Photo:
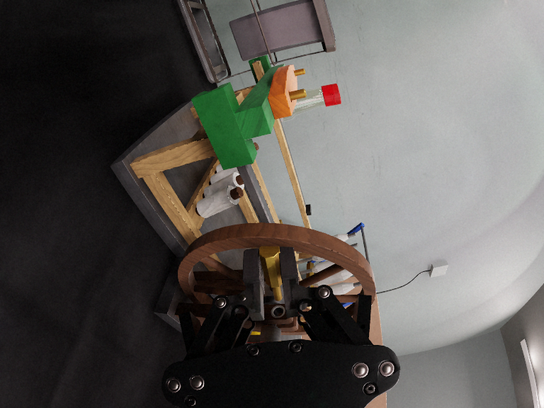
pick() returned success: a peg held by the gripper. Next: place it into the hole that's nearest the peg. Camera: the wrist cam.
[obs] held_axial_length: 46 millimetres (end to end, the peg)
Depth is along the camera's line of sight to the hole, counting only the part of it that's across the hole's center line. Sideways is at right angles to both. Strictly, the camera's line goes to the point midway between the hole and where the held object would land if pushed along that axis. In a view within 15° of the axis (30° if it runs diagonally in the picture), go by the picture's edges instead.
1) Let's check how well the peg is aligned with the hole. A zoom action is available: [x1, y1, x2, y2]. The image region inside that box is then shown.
[230, 240, 330, 340]
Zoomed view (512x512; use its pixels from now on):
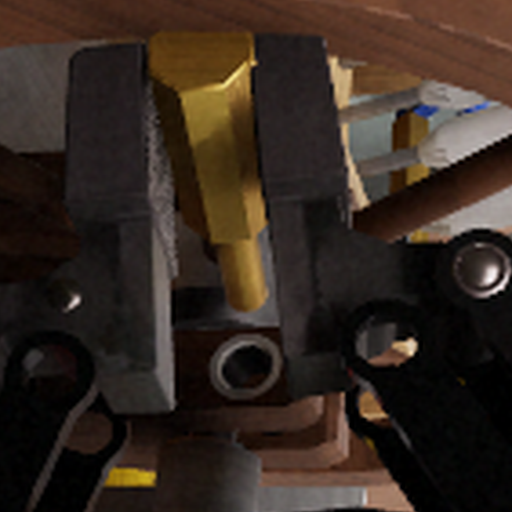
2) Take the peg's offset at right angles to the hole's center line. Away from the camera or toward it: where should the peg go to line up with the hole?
Toward it
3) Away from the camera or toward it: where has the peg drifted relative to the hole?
Away from it
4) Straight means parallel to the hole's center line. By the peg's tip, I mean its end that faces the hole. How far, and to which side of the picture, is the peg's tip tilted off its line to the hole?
11.0° to the left
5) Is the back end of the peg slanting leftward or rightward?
It slants rightward.
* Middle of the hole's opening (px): (245, 366)
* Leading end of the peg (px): (247, 298)
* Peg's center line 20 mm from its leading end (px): (229, 205)
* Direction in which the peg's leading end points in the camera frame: [0.12, 0.79, 0.60]
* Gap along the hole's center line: 3.8 mm
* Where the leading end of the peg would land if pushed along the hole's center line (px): (256, 312)
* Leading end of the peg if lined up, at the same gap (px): (235, 353)
